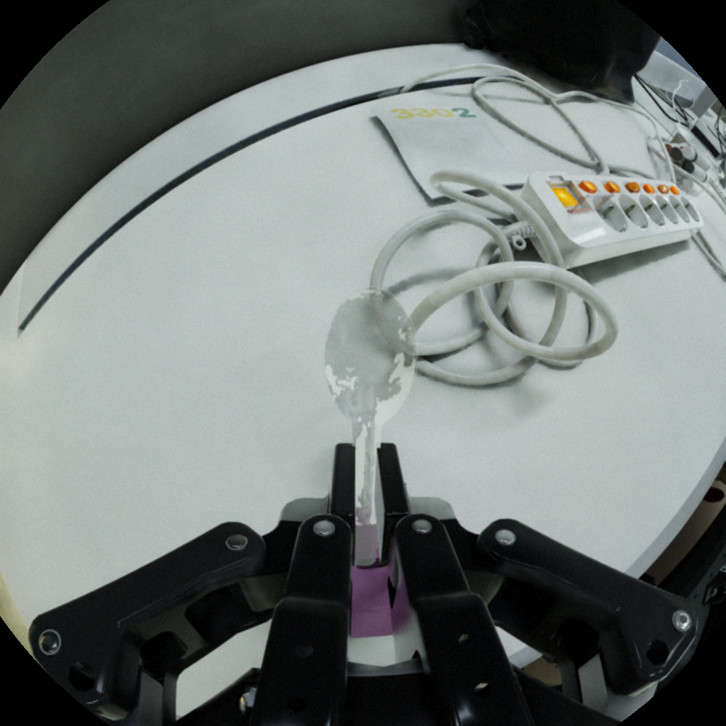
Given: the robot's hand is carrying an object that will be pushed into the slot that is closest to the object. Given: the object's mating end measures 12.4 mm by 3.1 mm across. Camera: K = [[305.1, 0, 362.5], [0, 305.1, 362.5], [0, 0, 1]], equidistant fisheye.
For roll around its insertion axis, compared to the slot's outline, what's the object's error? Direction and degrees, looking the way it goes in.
Clockwise 7°
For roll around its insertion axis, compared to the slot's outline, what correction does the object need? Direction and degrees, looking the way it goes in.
Counterclockwise 7°
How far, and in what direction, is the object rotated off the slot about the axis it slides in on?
7 degrees clockwise
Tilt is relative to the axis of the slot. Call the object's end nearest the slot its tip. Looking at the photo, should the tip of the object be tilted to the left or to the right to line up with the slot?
To the right.
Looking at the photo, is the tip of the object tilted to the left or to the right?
To the left.
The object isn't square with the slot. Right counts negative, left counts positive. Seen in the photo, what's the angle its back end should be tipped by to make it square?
13°
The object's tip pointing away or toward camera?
away
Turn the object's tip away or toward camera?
toward
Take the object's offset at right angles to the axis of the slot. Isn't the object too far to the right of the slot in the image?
No
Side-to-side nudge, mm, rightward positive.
5 mm
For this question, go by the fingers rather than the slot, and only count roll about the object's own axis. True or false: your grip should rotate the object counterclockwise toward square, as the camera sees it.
True
